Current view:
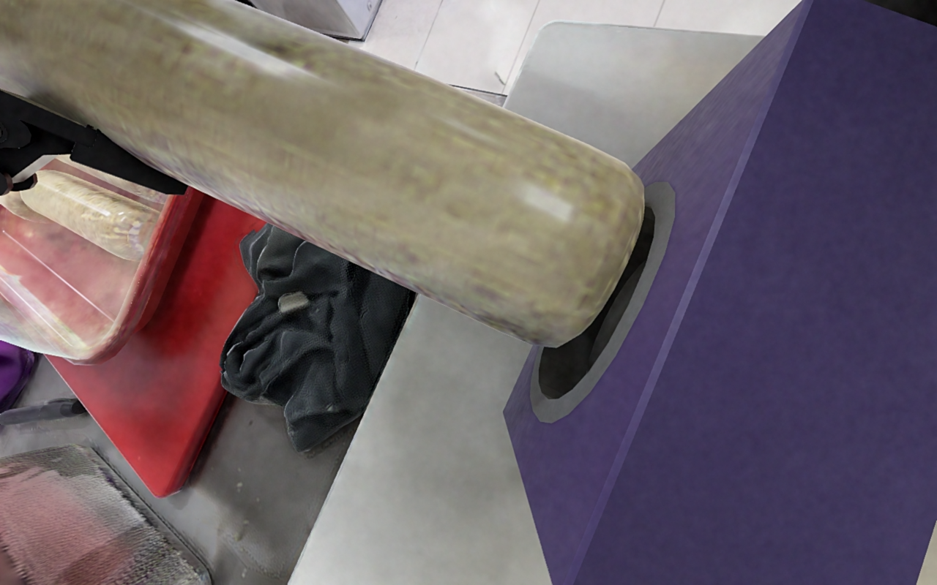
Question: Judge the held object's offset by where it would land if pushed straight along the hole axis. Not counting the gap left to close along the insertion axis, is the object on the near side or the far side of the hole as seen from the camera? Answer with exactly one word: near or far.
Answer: near

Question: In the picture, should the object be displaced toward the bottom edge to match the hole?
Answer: Yes

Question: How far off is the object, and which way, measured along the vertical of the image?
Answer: 7.7 mm toward the top
